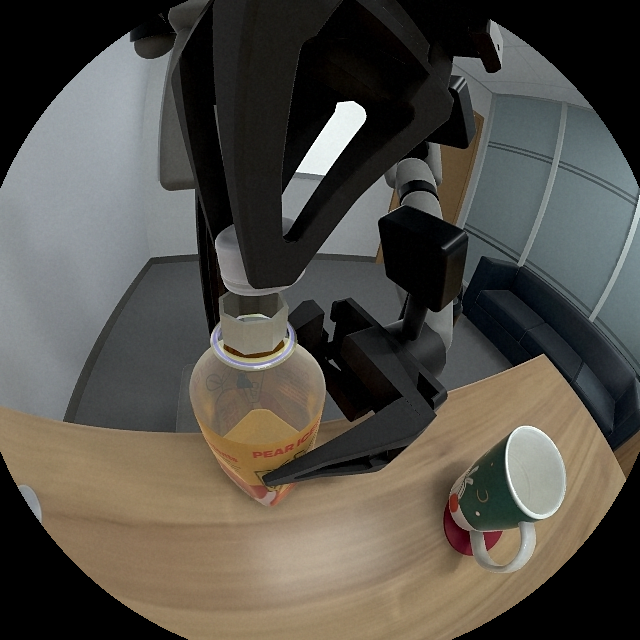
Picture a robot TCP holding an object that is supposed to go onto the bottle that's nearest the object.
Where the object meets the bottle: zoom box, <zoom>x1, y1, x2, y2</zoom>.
<zoom>180, 220, 340, 380</zoom>
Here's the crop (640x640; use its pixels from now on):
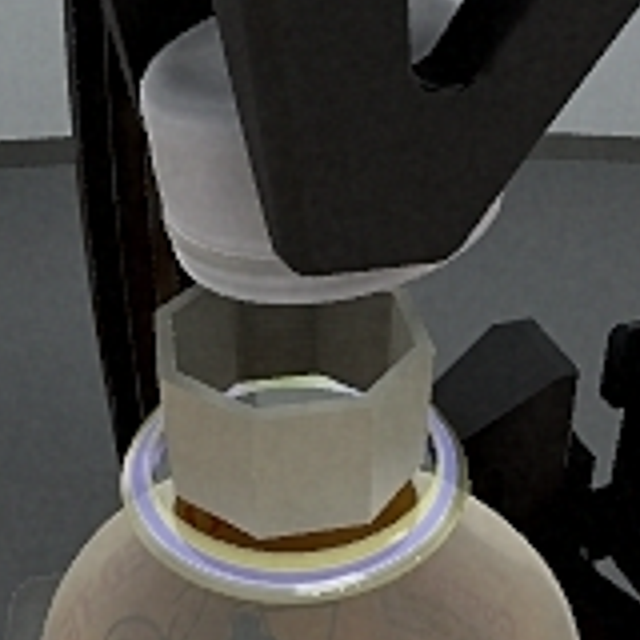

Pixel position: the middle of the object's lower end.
(335, 202)

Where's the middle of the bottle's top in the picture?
(290, 328)

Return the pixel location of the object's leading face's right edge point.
(501, 178)

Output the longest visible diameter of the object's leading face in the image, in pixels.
335 px

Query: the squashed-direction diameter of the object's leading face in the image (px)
168 px

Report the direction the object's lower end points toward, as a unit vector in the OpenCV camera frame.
[0.03, 0.73, 0.68]

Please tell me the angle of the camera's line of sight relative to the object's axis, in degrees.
60 degrees

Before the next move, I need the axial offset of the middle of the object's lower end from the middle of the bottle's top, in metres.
0.0058 m

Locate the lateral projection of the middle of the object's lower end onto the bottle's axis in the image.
(289, 268)

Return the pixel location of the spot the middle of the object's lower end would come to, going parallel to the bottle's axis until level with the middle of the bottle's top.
(334, 258)

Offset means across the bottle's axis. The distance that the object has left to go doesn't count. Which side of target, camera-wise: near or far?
Far.

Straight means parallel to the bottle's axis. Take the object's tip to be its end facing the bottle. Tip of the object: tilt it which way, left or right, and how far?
11° to the left

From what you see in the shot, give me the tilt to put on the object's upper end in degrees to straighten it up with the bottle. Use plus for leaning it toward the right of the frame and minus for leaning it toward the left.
11°

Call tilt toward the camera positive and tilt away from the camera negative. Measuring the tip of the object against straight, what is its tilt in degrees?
-3°

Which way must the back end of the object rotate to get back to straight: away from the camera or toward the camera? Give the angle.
Away from the camera, 3°
